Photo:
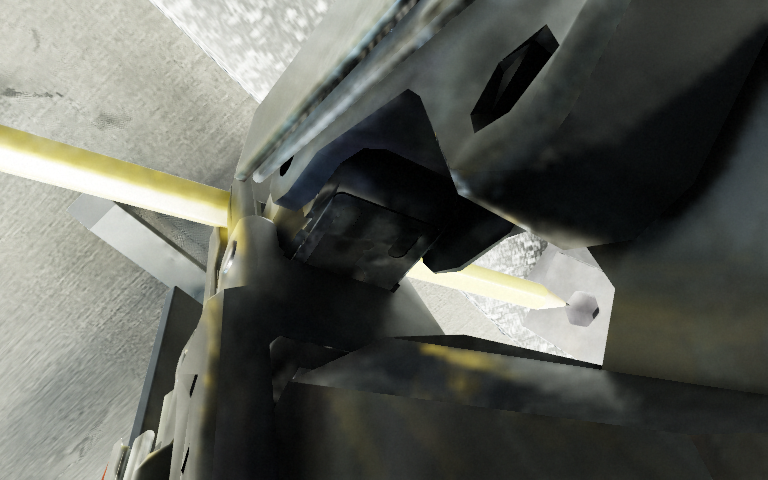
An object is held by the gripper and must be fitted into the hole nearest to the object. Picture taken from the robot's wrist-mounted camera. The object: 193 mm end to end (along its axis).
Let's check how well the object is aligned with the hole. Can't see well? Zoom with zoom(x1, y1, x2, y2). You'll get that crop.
zoom(500, 250, 620, 370)
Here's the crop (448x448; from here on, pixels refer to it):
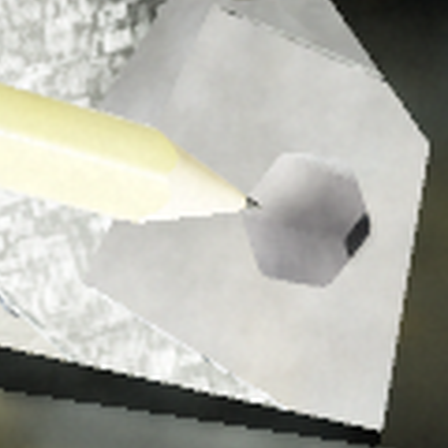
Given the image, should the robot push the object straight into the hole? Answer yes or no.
No. Tilt the object's rear end 7° to the near side, pivoting on its leading end. Shift the object 3.1 mm to the near side. Then guide it straight in.
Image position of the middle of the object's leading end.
(261, 207)
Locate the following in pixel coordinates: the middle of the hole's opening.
(304, 218)
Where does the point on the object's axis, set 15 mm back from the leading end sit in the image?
(138, 173)
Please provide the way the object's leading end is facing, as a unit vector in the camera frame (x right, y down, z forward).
[0.82, 0.24, 0.52]
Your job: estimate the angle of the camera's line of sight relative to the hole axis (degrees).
32
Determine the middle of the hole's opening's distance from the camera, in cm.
18.3 cm
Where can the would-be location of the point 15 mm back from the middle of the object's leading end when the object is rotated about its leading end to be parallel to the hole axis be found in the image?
(157, 175)
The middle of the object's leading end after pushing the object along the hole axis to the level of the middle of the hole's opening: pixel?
(271, 211)
